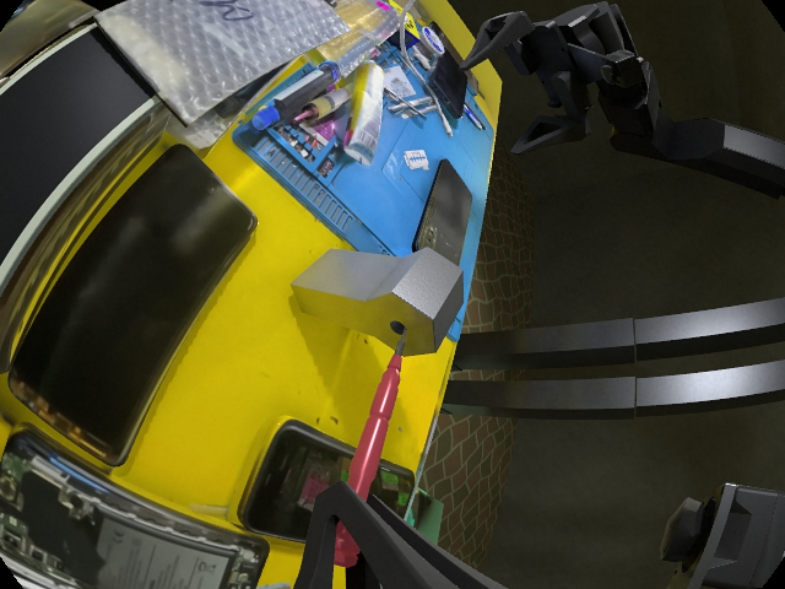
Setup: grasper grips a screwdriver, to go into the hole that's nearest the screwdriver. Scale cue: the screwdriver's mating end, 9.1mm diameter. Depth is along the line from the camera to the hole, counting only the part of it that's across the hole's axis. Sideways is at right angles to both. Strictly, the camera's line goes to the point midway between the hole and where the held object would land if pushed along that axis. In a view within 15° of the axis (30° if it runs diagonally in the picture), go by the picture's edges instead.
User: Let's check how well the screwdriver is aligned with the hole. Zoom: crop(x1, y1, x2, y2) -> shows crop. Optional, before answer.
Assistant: crop(350, 270, 480, 400)
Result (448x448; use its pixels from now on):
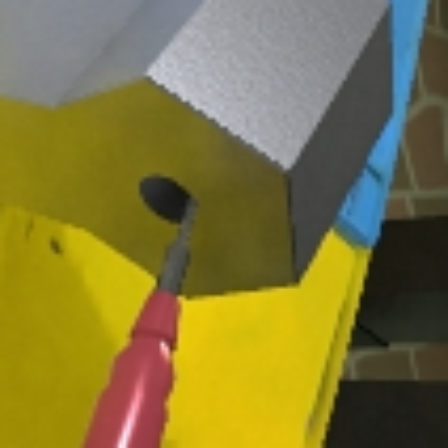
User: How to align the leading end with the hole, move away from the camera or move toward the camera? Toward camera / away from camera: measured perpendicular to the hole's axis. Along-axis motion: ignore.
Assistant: away
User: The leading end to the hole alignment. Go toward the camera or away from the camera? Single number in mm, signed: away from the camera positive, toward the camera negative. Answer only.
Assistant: 8.6
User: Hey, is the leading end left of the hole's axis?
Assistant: no
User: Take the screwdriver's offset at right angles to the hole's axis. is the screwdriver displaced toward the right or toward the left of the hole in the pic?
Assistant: toward the right
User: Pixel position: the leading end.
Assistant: (194, 195)
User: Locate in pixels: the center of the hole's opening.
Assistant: (167, 199)
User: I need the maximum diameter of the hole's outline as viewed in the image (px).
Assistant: 65
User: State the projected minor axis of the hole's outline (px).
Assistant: 38
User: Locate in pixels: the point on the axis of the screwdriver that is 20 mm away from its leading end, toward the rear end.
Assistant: (164, 301)
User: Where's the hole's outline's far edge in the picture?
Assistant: (156, 215)
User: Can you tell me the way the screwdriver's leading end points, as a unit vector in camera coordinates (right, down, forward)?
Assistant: [0.25, -0.70, 0.67]
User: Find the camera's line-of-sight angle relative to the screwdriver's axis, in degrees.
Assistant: 53
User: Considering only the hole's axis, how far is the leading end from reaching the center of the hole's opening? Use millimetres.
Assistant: 2.6 mm
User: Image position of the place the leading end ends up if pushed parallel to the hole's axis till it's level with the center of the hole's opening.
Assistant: (202, 184)
